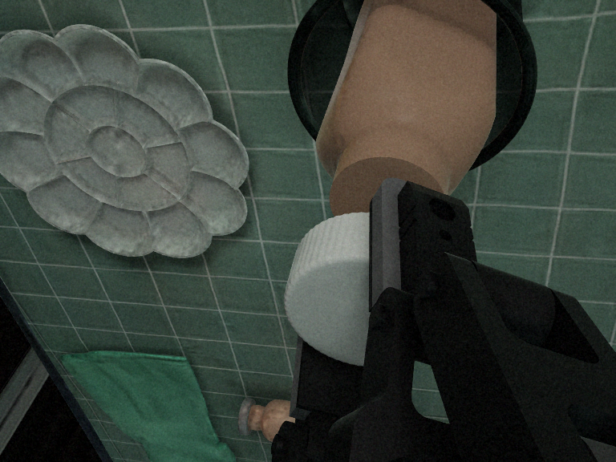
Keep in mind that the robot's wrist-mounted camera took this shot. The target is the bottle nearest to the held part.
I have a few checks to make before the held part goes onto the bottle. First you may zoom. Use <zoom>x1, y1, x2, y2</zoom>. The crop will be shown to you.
<zoom>220, 110, 550, 440</zoom>
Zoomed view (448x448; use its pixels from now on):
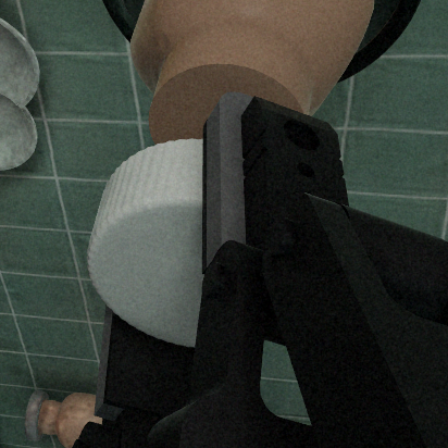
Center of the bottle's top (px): (226, 129)
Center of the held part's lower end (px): (206, 220)
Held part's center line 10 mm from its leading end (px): (199, 258)
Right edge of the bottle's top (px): (306, 144)
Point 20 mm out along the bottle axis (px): (214, 192)
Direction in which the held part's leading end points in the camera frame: [0.20, -0.65, 0.73]
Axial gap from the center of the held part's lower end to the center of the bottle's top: 30.0 mm
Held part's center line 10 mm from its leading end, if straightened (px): (198, 259)
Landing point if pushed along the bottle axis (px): (225, 121)
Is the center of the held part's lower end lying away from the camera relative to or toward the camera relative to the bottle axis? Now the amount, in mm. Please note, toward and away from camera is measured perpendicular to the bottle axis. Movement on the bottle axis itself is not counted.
2.1 mm toward
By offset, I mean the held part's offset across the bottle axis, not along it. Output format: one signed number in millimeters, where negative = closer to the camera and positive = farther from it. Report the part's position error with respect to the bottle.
-2.1
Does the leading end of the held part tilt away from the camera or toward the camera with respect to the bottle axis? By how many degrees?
1° away
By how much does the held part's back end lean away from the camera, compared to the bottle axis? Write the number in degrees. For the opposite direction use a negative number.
-1
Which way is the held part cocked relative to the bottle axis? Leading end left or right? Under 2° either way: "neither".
neither
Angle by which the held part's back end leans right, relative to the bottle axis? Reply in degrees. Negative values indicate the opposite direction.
+1
